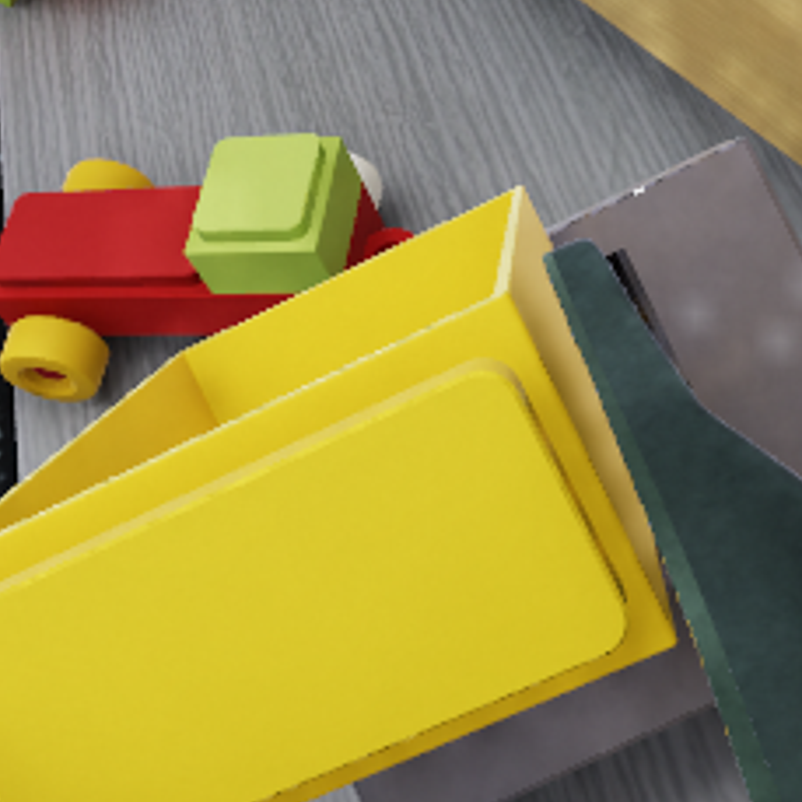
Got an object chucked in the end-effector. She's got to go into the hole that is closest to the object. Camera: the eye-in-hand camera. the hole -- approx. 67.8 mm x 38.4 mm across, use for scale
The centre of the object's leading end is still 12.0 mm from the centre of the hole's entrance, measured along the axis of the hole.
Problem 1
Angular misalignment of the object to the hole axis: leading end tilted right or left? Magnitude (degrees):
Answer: Right, 3°
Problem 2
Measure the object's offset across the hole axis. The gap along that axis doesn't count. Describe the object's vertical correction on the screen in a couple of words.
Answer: Move it down
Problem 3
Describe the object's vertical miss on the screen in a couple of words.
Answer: Too far up
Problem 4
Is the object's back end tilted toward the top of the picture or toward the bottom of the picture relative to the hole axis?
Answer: Down
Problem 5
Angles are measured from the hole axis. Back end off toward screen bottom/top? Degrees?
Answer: Toward screen bottom, 6°
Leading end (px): (392, 366)
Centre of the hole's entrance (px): (494, 437)
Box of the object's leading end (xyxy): [174, 184, 619, 538]
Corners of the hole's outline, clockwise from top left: (267, 421), (623, 248), (726, 453), (366, 624)
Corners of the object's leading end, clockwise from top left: (174, 355), (522, 184), (619, 377), (268, 538)
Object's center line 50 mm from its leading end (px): (347, 456)
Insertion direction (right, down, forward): [0.07, 0.01, 1.00]
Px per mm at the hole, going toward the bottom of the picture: 5.9
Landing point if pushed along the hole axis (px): (396, 358)
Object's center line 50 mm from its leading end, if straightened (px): (367, 413)
